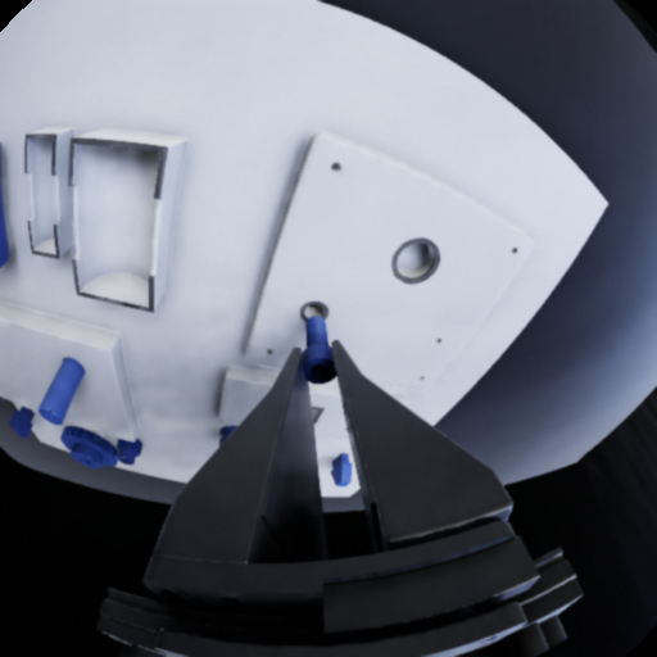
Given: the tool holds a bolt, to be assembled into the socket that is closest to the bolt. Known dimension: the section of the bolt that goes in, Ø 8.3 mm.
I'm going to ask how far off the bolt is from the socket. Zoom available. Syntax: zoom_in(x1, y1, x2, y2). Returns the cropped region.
zoom_in(230, 290, 360, 420)
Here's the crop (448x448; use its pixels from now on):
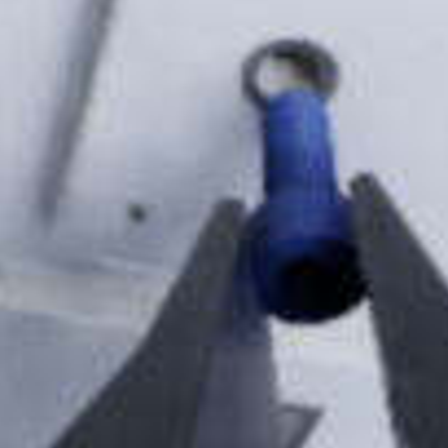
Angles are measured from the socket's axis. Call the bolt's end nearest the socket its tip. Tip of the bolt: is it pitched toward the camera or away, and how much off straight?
Away, 4.1°
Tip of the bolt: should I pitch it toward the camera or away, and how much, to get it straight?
Toward, 4.1°
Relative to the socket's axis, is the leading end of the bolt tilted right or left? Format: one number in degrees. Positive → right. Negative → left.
0.7
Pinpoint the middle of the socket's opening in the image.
(290, 79)
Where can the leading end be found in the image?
(294, 117)
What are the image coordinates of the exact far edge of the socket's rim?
(293, 105)
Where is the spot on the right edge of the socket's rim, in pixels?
(324, 75)
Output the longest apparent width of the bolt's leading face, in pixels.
68
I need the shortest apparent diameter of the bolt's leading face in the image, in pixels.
55
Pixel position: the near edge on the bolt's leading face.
(291, 89)
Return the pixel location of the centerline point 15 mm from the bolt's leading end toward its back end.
(301, 198)
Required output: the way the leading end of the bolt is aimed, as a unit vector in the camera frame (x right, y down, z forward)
[-0.09, -0.60, 0.80]
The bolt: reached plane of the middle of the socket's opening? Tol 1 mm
no
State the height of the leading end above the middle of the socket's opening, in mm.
8.1
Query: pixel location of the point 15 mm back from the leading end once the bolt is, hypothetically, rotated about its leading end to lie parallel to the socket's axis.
(304, 205)
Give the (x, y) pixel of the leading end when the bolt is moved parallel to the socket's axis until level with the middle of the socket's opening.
(290, 76)
